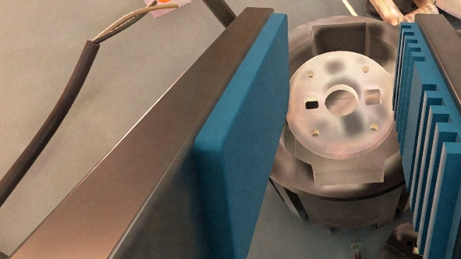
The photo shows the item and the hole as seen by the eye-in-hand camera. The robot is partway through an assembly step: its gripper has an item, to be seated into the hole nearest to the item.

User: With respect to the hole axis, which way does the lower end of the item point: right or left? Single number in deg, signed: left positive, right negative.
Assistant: 3

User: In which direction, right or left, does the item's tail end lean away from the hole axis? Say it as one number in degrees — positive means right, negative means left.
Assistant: 3

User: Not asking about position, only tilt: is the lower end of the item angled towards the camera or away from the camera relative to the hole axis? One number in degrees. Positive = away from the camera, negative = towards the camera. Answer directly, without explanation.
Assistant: 6

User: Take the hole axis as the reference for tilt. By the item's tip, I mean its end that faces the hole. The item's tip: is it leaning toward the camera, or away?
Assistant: away

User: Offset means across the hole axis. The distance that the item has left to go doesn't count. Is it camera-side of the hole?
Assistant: Yes.

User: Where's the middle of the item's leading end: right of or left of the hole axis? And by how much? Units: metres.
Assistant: 0.001 m left
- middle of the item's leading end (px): (341, 104)
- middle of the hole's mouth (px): (343, 94)
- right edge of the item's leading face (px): (396, 100)
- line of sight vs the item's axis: 22°
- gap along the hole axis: 0.002 m
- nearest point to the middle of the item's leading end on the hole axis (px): (343, 89)
